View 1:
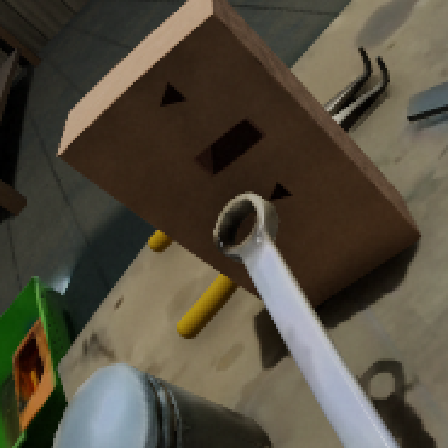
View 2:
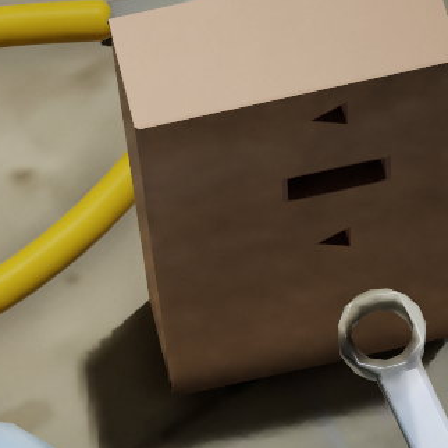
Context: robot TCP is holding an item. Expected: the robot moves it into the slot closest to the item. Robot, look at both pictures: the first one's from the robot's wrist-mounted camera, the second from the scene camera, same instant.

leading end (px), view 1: (235, 207)
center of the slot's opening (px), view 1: (229, 147)
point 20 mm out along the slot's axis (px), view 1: (235, 190)
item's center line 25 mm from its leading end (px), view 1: (271, 274)
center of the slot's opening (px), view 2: (336, 179)
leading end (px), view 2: (364, 297)
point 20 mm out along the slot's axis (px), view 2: (361, 268)
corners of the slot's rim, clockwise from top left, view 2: (286, 179), (386, 157), (386, 180), (288, 201)
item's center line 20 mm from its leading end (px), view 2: (408, 389)
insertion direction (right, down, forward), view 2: [-0.18, -0.85, 0.49]
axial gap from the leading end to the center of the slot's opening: 26 mm
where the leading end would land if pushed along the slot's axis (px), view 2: (331, 180)
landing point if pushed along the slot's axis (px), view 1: (226, 150)
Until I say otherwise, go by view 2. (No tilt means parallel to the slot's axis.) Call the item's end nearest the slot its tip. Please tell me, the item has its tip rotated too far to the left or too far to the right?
Too far to the left.
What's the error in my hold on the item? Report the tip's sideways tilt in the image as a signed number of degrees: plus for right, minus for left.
-9°
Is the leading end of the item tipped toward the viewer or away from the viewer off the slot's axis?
toward
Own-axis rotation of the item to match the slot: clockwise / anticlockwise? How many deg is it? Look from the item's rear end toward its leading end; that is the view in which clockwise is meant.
3° clockwise
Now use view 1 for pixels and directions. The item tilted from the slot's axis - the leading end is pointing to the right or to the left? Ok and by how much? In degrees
13° left
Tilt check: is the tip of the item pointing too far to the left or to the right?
left
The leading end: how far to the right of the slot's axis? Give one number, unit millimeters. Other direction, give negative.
-1
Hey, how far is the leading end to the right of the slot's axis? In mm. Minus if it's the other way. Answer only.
-1
